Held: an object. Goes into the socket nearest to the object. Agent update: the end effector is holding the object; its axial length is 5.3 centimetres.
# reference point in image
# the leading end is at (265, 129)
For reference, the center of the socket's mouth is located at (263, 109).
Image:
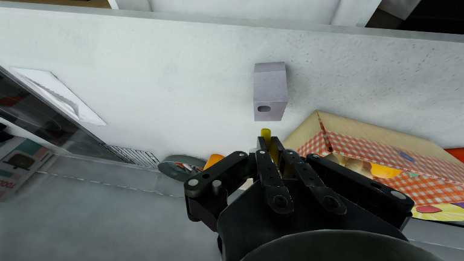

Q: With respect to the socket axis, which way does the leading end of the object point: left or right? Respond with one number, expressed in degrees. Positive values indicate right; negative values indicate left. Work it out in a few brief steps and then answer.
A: Leading end at (265, 129)
10 mm back along its center line: (265, 136)
If it were straight, that would be at (265, 136)
The difference has a component of 0.2 px left
At about 0.83 px/mm, that's 0.2 / 0.83 = 0.2 mm
Its rear end leans asin(0.2 / 10) = 1° that way, so its leading end points right
Answer: 1
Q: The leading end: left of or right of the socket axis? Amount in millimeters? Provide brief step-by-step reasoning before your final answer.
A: Leading end at (265, 129), socket at (263, 109)
Gap along the axis ≈ 25.9 mm
Pushed straight in, it lands at (265, 111)
Its miss has a component of 1.5 px right
Scale that way ≈ 0.79 px/mm
Offset = 1.5 / 0.79 = 1.9 mm
Answer: 1.9 mm right
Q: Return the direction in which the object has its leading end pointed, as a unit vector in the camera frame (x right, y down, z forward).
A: [0.09, -0.93, 0.35]
